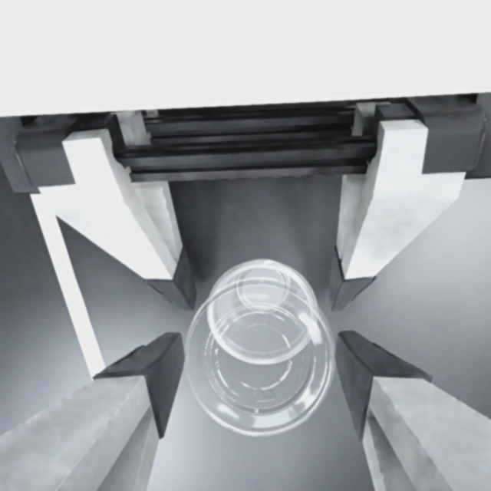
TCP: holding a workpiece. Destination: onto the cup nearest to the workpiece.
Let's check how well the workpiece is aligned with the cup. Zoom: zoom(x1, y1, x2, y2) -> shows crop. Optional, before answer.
zoom(130, 190, 400, 460)
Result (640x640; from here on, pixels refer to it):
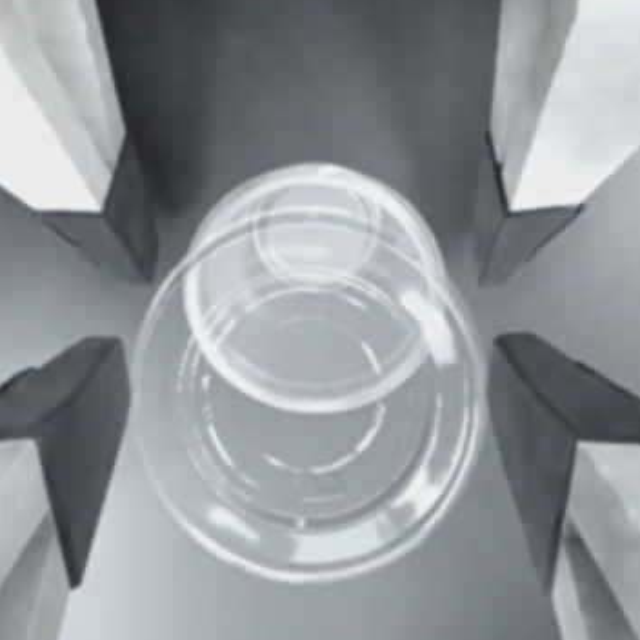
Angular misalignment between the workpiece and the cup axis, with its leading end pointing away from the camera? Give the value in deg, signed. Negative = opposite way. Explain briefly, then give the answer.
Leading end at (307, 388)
10 mm back along its center line: (305, 397)
If it were straight, that would be at (305, 428)
The difference has a component of 27.6 px towards the camera
At about 7.45 px/mm, that's 27.6 / 7.45 = 3.7 mm
Its tail end leans asin(3.7 / 10) = 22° that way, so its leading end points away from the camera
Final answer: 22
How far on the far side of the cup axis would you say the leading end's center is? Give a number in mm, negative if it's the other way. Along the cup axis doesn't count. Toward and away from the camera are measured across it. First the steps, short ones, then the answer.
Leading end at (307, 388), cup at (313, 295)
Gap along the axis ≈ 33.2 mm
Pushed straight on, it lands at (312, 291)
Its miss has a component of 4.1 px towards the camera
Scale that way ≈ 5.64 px/mm
Offset = 4.1 / 5.64 = 0.7 mm
Final answer: -0.7
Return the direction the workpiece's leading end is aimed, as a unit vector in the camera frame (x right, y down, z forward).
[0.06, 0.15, 0.99]
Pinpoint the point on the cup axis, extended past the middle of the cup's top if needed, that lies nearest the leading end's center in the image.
(308, 393)
